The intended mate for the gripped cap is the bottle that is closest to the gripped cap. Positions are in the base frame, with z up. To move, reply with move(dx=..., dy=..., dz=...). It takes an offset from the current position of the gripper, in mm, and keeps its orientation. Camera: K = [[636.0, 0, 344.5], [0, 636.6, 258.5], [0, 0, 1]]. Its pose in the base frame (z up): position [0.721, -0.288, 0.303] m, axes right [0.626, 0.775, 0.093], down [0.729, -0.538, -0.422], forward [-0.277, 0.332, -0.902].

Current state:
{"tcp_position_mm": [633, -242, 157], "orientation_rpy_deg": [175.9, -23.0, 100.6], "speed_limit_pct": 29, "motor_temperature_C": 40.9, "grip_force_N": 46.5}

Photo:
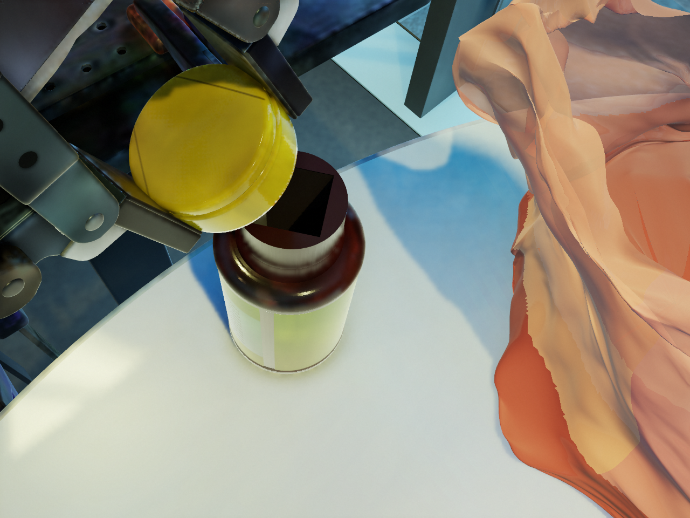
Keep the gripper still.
move(dx=0, dy=0, dz=0)
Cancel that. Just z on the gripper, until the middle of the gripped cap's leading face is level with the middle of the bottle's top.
move(dx=0, dy=0, dz=-15)
